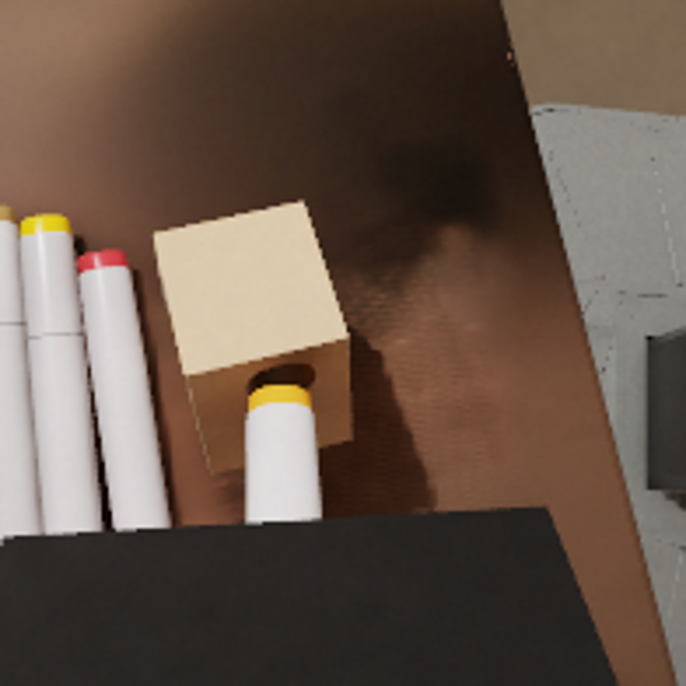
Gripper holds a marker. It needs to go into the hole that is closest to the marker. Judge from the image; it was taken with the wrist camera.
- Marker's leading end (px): [279, 398]
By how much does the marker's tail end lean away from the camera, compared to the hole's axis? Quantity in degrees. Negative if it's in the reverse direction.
-2
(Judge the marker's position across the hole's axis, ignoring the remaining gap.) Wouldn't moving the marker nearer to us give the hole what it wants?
No
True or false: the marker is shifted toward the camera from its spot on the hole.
True
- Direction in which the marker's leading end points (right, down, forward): [-0.09, -0.79, 0.60]
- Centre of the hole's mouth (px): [281, 382]
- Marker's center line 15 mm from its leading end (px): [281, 454]
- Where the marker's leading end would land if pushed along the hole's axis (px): [273, 375]
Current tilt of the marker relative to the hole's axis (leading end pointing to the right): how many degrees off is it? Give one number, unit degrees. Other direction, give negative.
11
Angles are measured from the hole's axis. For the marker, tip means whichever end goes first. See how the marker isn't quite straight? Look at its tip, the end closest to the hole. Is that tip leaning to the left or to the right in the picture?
Right
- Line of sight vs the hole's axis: 58°
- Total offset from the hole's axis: 4 mm
